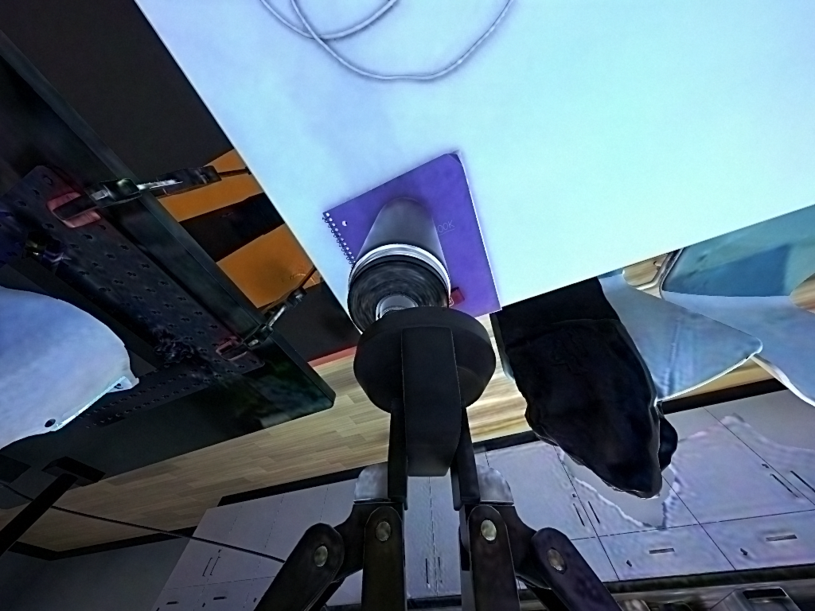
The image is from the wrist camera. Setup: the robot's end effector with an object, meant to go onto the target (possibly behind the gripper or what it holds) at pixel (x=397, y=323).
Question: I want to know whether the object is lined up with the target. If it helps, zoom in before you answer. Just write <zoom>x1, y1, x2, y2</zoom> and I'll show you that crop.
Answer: <zoom>270, 250, 570, 550</zoom>
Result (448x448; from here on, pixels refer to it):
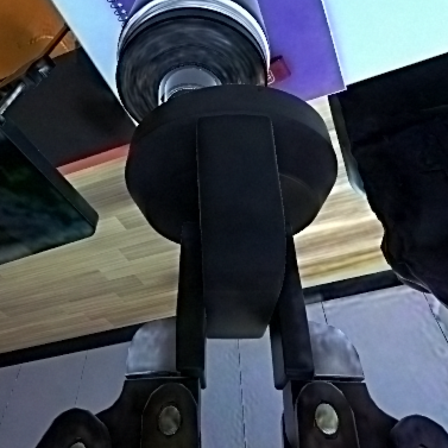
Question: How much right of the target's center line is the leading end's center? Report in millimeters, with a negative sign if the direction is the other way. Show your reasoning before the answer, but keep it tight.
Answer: Leading end at (228, 155), target at (190, 110)
Gap along the axis ≈ 27.9 mm
Pushed straight on, it lands at (226, 112)
Its miss has a component of 36.1 px right
Scale that way ≈ 2.21 px/mm
Offset = 36.1 / 2.21 = 16.3 mm
Final answer: 16.3
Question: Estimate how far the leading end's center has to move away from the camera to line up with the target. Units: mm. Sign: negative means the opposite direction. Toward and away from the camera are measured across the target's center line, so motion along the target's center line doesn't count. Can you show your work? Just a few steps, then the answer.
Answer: Leading end at (228, 155), target at (190, 110)
Gap along the axis ≈ 27.9 mm
Pushed straight on, it lands at (226, 112)
Its miss has a component of 1.4 px farther from the camera
Scale that way ≈ 1.77 px/mm
Offset = 1.4 / 1.77 = 0.8 mm
Final answer: -0.8
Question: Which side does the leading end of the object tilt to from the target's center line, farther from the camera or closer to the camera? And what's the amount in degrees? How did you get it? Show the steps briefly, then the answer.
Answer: If it were straight, the object would be seen about 44° from end-on
It's seen about 53° from end-on
Its rear end leans 53 - 44 = 9° farther from the camera, so its leading end points closer to the camera
Final answer: closer, 9°
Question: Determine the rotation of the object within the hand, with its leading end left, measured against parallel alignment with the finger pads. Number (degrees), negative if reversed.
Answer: 1
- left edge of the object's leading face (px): (129, 156)
